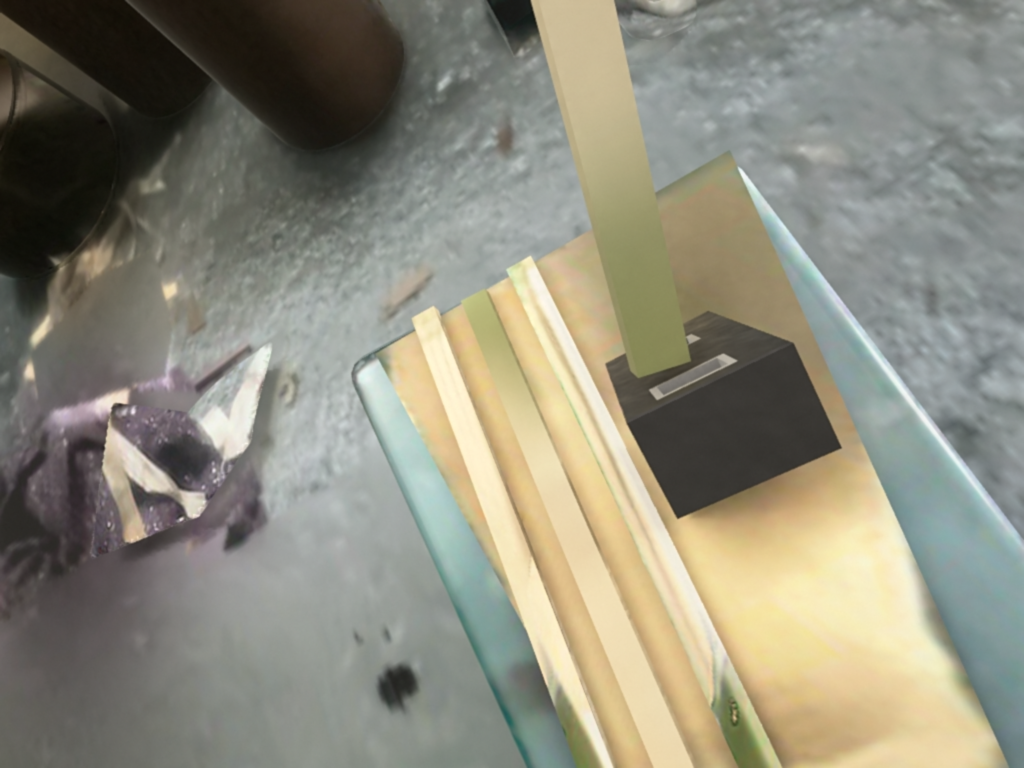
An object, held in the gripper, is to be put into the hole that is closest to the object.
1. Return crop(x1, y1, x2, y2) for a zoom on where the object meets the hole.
crop(540, 160, 840, 460)
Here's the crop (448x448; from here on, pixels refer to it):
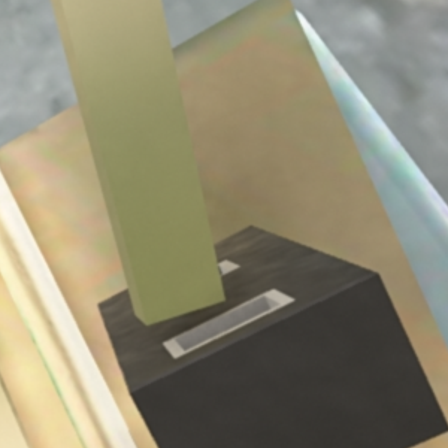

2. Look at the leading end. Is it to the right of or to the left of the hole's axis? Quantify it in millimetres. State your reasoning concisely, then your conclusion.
Leading end at [179, 309], hole at [225, 322]
Gap along the axis ≈ 4.8 mm
Pushed straight in, it lands at [191, 332]
Its miss has a component of 34.7 px to the left
Scale that way ≈ 5.84 px/mm
Offset = 34.7 / 5.84 = 5.9 mm
So: 5.9 mm left

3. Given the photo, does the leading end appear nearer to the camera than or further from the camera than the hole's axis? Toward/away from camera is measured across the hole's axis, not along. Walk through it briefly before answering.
Leading end at [179, 309], hole at [225, 322]
Gap along the axis ≈ 4.8 mm
Pushed straight in, it lands at [191, 332]
Its miss has a component of 5.0 px further from the camera
Scale that way ≈ 1.64 px/mm
Offset = 5.0 / 1.64 = 3.0 mm
So: Further

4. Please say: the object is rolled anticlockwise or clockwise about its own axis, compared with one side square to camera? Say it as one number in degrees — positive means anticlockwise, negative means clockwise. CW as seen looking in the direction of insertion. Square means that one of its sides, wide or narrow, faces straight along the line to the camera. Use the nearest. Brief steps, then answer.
Across its leading end, its midline runs from [141, 323] to [218, 296]
Square to the camera, that would run from [139, 319] to [221, 300]
So it's rolled about 15° anticlockwise
So: 15

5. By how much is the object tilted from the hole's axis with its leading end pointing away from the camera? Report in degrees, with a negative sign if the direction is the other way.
12

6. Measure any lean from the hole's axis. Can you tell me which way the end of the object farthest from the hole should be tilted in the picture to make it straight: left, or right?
Left

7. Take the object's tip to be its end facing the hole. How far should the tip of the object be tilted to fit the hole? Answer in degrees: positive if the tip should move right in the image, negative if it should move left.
+12°

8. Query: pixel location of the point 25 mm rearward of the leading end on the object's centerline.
[148, 180]

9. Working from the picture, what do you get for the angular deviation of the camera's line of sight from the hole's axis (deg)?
73

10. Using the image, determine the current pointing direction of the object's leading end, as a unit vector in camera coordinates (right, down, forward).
[0.32, 0.85, 0.41]

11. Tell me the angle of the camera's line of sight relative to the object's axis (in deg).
63

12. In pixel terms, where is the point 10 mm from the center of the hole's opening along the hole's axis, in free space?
[200, 273]

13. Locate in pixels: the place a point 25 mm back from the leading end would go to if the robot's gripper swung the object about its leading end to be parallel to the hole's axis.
[116, 186]
